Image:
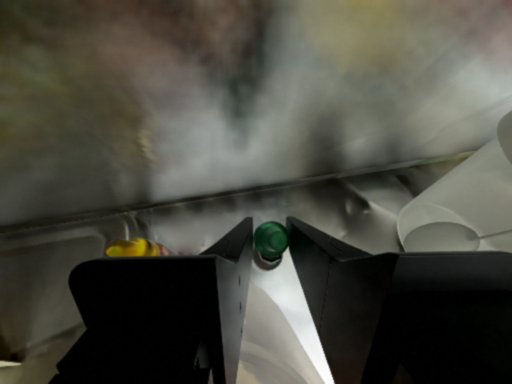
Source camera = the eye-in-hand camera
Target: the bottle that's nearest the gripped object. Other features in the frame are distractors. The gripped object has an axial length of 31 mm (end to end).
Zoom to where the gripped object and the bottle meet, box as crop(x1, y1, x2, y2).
crop(220, 170, 320, 270)
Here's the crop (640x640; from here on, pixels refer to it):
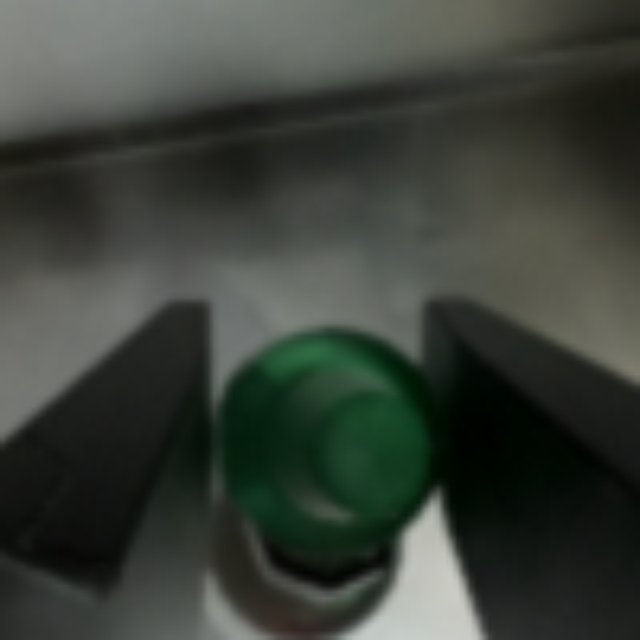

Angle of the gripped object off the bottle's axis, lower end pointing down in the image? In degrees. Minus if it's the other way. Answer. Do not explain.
-15

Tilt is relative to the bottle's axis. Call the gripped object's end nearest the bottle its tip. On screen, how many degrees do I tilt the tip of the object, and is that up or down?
15°, down

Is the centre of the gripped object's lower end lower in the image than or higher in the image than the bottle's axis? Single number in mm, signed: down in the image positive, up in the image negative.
-6

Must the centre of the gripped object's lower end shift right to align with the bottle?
yes

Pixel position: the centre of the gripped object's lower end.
(314, 434)

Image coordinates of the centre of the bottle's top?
(325, 506)

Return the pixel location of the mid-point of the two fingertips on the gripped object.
(305, 352)

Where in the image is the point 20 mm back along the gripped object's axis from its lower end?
(336, 442)

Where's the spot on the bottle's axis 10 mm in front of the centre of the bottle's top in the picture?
(335, 487)

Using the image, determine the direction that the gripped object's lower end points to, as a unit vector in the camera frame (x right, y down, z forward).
[-0.01, 0.22, 0.97]

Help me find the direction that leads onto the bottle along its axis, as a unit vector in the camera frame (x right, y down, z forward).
[-0.02, 0.47, 0.88]

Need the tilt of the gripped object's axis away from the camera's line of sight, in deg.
5

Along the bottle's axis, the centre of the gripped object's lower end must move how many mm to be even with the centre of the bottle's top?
Can't tell exactly when looking along the axis: about 2 to 15 mm. A side view would help.

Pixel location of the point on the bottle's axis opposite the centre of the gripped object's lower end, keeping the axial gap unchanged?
(330, 496)

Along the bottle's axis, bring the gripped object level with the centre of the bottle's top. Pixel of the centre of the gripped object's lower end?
(310, 447)

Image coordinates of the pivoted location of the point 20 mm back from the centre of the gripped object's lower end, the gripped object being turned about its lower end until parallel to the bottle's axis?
(335, 376)
